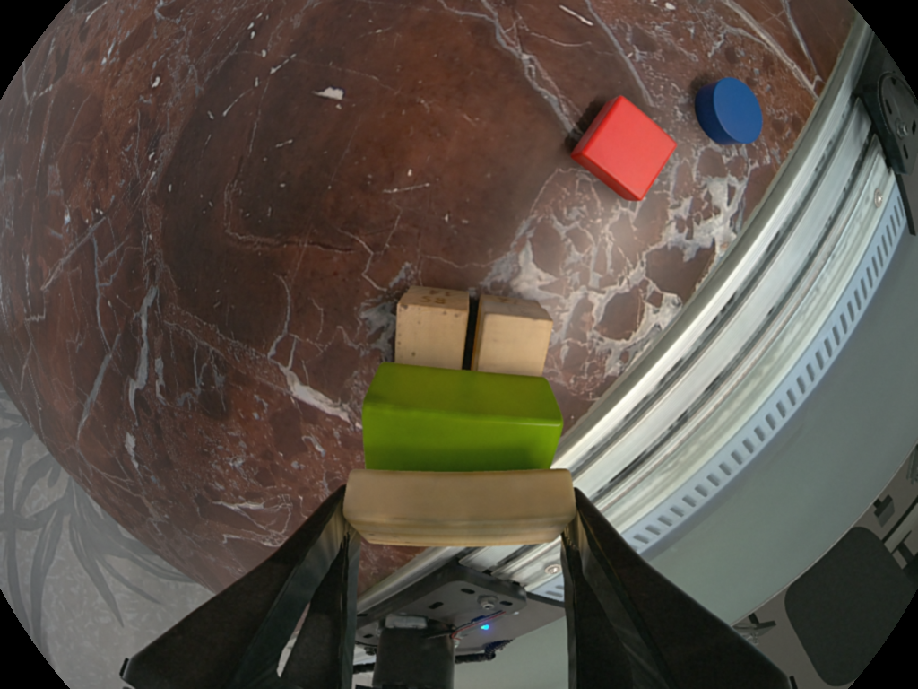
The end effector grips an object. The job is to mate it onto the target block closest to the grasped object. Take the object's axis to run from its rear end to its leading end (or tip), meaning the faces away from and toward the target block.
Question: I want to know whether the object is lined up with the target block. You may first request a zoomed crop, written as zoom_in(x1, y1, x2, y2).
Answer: zoom_in(330, 280, 700, 650)
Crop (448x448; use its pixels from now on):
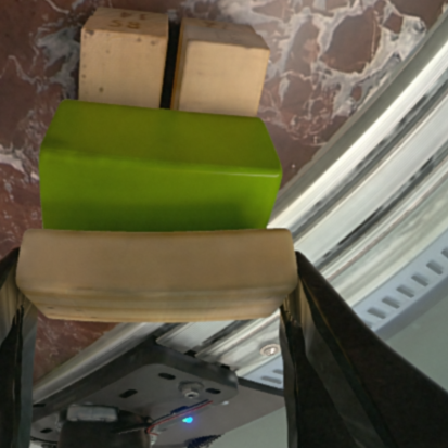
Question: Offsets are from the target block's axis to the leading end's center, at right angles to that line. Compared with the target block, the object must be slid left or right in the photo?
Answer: Left
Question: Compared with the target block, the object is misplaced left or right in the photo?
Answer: Right
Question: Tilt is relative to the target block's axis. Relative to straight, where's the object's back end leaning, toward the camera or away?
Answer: It's leaning away from the camera.
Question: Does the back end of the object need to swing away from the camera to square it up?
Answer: No
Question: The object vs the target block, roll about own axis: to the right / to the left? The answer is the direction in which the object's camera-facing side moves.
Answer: left
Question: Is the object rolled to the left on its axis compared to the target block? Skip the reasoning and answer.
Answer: yes
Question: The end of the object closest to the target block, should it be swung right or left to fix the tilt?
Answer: It should be swung right.
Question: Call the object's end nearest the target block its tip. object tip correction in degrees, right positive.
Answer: 2
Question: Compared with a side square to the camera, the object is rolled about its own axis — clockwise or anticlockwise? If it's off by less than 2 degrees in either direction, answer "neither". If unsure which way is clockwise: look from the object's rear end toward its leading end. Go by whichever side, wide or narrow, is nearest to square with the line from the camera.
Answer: neither
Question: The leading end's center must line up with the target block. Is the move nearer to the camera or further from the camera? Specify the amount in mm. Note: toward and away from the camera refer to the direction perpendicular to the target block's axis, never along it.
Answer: 6.6 mm nearer
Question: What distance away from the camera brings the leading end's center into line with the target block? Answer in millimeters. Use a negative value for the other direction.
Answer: -6.6
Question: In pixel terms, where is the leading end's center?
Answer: (157, 254)
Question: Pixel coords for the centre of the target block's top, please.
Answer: (156, 211)
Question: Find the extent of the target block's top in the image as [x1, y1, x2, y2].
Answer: [36, 149, 286, 257]
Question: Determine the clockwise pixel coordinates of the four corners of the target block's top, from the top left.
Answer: (36, 149), (286, 172), (258, 257), (42, 238)
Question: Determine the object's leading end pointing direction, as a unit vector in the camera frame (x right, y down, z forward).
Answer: [0.01, -0.70, 0.71]
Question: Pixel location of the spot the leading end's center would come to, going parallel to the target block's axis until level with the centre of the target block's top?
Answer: (158, 230)
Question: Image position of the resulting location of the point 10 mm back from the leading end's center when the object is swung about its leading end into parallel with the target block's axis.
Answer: (156, 285)
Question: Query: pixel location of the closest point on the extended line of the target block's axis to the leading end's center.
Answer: (155, 235)
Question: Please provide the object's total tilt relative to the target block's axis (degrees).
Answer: 22
